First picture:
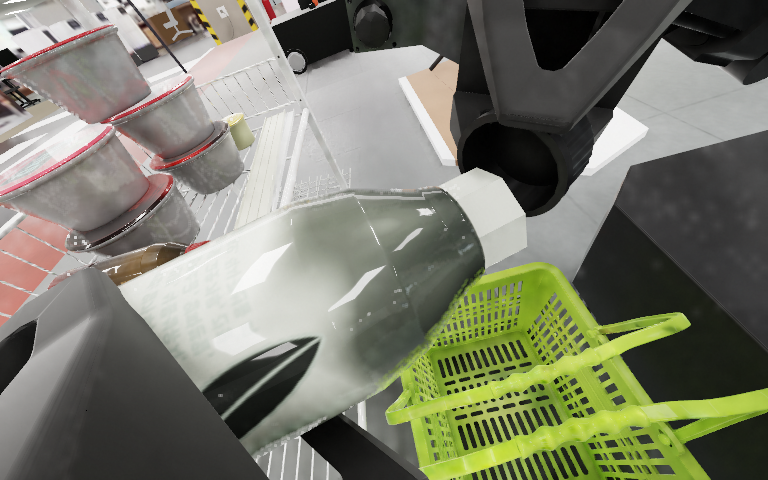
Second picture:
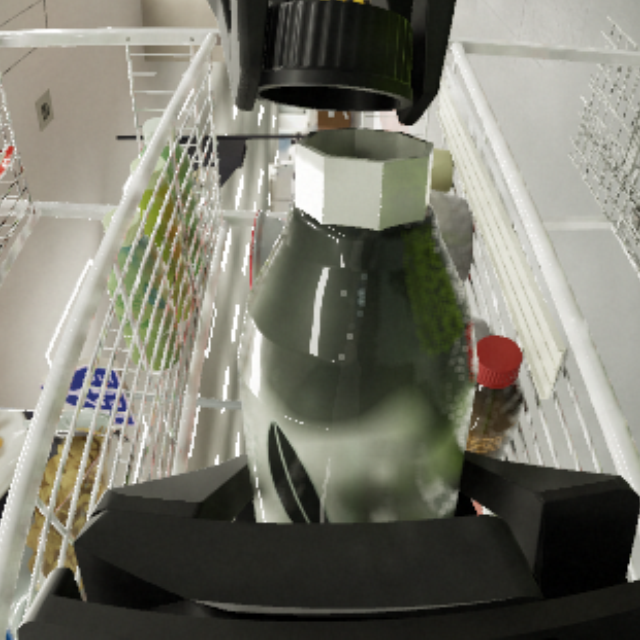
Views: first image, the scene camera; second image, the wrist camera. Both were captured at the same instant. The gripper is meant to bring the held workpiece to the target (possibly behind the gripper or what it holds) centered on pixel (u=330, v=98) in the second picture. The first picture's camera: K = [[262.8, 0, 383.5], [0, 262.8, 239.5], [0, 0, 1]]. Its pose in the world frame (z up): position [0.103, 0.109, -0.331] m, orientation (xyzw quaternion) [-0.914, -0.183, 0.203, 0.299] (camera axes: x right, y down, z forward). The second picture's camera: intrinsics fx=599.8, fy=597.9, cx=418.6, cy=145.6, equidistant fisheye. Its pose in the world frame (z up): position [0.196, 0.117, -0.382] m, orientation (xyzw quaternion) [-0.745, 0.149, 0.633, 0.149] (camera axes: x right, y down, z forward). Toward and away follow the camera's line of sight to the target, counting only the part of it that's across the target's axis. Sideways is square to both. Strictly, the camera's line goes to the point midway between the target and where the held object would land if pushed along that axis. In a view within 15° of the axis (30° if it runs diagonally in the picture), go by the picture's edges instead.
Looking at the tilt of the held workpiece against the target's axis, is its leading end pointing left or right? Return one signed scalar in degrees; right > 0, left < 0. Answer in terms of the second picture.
0

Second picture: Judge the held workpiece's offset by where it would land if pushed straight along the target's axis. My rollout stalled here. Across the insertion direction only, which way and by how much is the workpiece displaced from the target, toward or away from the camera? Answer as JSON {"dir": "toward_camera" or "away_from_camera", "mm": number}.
{"dir": "toward_camera", "mm": 2.6}

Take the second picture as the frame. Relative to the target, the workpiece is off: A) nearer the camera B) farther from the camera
A

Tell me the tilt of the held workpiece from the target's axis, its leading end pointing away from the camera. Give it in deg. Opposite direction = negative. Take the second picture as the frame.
-20
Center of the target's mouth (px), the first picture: (504, 170)
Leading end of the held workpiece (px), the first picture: (493, 211)
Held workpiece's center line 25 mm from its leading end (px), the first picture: (416, 251)
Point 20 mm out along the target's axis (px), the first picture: (459, 213)
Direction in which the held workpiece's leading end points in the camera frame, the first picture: [0.89, -0.45, 0.06]
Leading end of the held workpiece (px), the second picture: (366, 142)
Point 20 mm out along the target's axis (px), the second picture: (325, 200)
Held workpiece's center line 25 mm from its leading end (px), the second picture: (361, 260)
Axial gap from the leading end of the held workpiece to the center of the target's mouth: 8.5 mm
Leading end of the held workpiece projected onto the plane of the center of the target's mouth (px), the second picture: (369, 98)
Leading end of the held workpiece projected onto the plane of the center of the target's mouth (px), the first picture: (511, 194)

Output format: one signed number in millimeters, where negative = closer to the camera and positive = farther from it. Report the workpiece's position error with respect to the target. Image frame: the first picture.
5.1

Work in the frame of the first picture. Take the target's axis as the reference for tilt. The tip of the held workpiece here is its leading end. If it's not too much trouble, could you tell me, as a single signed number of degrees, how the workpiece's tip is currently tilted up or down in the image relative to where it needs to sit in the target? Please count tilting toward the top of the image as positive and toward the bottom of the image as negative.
-17°

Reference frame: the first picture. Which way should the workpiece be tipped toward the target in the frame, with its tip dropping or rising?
rising
